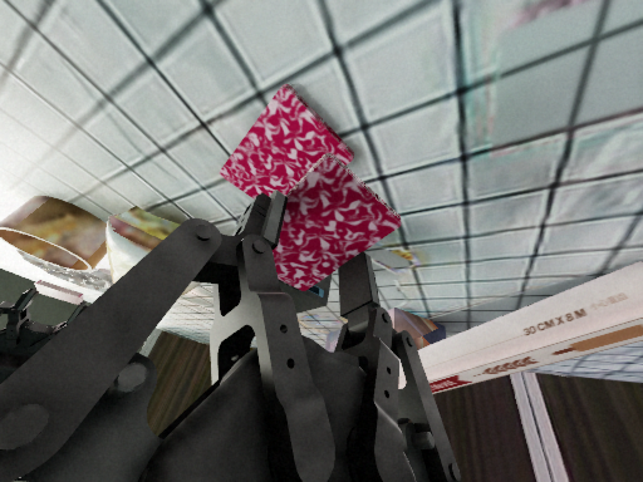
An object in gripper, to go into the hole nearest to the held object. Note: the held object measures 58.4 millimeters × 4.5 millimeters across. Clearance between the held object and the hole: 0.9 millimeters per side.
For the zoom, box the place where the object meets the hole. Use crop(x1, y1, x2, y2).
crop(80, 90, 390, 400)
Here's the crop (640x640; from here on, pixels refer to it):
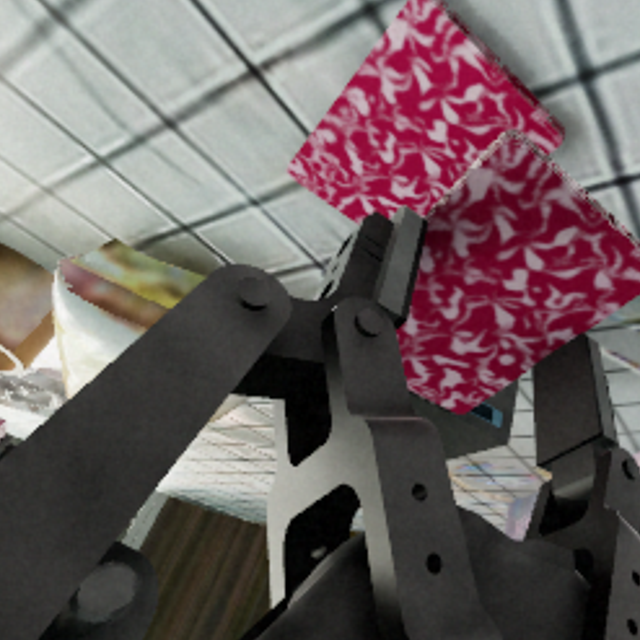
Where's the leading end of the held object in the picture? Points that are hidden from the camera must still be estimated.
(393, 376)
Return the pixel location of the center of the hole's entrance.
(439, 387)
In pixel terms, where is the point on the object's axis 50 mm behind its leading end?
(492, 294)
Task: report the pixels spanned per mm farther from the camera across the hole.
1.9
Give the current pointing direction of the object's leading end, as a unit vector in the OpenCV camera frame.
[-0.67, 0.54, 0.51]
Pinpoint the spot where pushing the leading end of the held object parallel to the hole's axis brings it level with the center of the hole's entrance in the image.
(362, 393)
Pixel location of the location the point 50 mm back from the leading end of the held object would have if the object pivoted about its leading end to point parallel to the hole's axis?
(488, 326)
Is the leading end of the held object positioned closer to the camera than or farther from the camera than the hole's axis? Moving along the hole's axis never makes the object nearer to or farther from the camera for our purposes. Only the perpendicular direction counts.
Closer
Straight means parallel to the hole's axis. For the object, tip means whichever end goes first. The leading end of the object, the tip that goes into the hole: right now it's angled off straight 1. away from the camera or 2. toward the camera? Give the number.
2
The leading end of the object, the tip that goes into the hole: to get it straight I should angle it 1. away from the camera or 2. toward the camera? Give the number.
1
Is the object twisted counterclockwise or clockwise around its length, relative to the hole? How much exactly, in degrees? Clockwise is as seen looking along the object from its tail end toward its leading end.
0°
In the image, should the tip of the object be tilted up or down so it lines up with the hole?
up
